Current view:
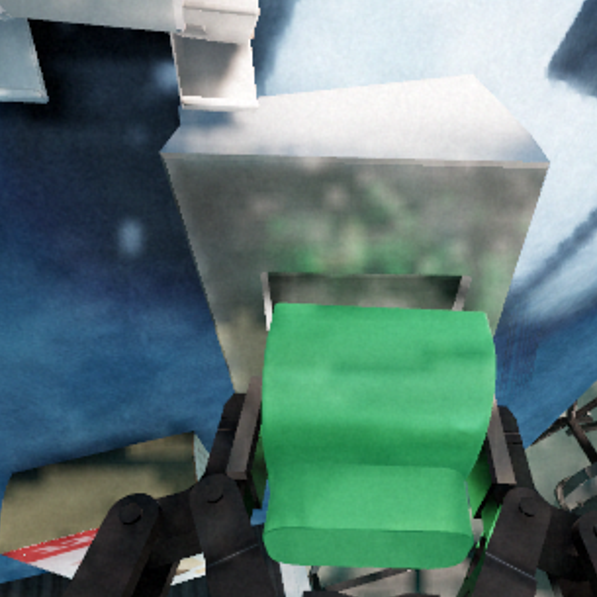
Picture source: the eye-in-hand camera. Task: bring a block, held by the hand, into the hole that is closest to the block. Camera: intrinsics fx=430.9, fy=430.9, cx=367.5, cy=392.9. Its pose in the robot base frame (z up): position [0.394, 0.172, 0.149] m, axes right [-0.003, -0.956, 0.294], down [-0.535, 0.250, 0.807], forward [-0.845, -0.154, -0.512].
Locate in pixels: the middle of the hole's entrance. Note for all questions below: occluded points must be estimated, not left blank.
(360, 348)
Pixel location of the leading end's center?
(371, 374)
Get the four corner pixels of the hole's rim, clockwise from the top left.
(250, 271), (471, 275), (440, 404), (277, 402)
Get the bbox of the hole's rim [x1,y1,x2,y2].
[250, 271, 471, 404]
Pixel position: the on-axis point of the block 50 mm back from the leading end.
(370, 502)
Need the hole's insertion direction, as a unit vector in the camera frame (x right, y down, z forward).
[-0.01, -0.76, 0.65]
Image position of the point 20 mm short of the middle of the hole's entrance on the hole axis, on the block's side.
(360, 389)
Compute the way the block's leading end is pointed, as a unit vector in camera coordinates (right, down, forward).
[0.01, -0.76, 0.65]
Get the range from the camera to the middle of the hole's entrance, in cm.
15.9 cm
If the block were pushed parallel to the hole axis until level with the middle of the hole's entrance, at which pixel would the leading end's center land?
(370, 356)
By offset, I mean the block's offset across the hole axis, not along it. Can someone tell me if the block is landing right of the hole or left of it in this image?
It's landing right of it.
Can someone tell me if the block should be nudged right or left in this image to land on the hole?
It should be nudged left.
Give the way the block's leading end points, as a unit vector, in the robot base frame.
[-0.15, -0.30, -0.94]
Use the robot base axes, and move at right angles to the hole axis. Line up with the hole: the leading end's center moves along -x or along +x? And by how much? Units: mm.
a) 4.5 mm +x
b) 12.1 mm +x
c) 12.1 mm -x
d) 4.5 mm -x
a
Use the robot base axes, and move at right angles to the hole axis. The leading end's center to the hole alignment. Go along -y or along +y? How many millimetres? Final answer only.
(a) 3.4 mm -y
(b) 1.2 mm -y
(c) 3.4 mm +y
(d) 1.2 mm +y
c
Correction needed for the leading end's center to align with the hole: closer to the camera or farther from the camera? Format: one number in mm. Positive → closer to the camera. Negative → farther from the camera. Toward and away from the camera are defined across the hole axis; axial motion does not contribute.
4.5
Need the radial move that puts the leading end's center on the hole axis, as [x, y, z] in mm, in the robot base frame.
[4.5, 3.4, -1.7]
